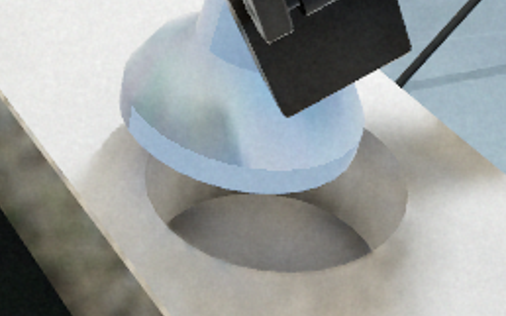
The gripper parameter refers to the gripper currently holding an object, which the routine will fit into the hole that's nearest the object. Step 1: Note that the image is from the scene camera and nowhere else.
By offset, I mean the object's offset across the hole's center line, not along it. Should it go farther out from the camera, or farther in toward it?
Farther in toward the camera, 8 mm.
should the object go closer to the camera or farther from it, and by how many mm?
closer to the camera, 8 mm
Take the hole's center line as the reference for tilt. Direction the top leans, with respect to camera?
Away from the camera.
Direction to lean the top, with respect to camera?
Toward the camera.
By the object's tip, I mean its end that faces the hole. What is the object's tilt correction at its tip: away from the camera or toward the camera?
The tip needs 3.7° away from the camera.
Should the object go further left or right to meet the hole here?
right
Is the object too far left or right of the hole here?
left
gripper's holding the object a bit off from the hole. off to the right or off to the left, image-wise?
to the left
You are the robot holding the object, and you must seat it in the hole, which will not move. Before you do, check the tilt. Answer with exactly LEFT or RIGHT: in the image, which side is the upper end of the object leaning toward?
RIGHT
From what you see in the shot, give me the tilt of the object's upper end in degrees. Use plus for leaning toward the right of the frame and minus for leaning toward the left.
7.7°
